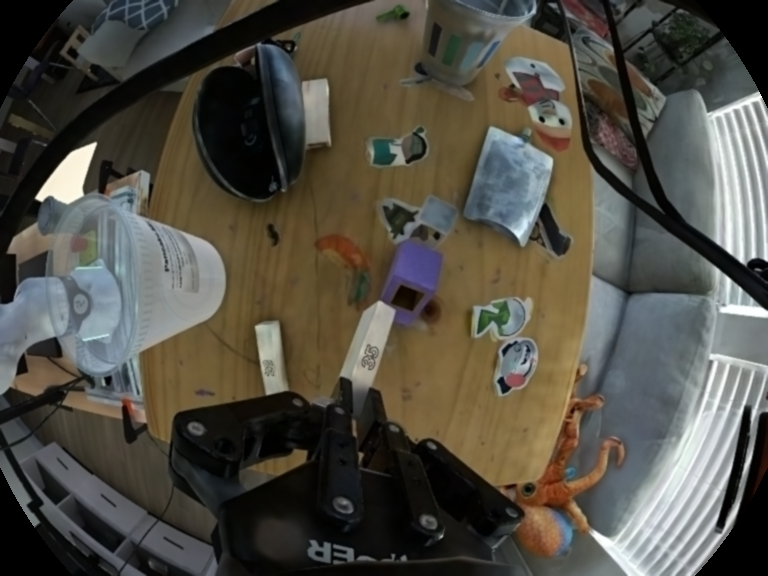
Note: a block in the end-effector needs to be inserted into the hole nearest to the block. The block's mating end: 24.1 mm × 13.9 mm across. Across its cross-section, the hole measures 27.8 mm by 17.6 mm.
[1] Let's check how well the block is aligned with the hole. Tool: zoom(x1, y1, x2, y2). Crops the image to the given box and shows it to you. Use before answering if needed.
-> zoom(300, 220, 480, 400)
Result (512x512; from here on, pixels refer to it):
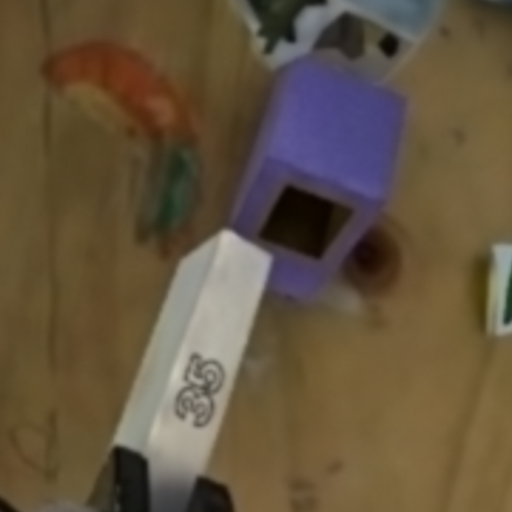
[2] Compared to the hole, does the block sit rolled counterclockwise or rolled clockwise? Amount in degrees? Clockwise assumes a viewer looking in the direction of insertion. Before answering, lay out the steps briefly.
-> Across its leading end, its midline runs from (200, 244) to (249, 270)
Matched to the hole, that would run from (198, 247) to (252, 267)
So it's rolled about 16° clockwise
Final answer: clockwise, 16°
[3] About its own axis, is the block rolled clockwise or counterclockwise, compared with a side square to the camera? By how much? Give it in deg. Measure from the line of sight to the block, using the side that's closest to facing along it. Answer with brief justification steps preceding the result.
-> Across its leading end, its midline runs from (200, 244) to (249, 270)
Square to the camera, that would run from (198, 247) to (253, 266)
So it's rolled about 20° clockwise
Final answer: clockwise, 20°
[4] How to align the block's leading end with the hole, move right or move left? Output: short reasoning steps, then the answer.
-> Leading end at (225, 257), hole at (303, 224)
Gap along the axis ≈ 15.6 mm
Pushed straight in, it lands at (242, 204)
Its miss has a component of 64.2 px left
Scale that way ≈ 4.03 px/mm
Offset = 64.2 / 4.03 = 15.9 mm
Final answer: right
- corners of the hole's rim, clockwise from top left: (286, 184), (355, 209), (319, 260), (257, 237)
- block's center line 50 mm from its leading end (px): (158, 451)
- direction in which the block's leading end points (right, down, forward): [0.28, -0.80, 0.53]
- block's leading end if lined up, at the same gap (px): (289, 277)
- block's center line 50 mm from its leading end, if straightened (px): (162, 452)
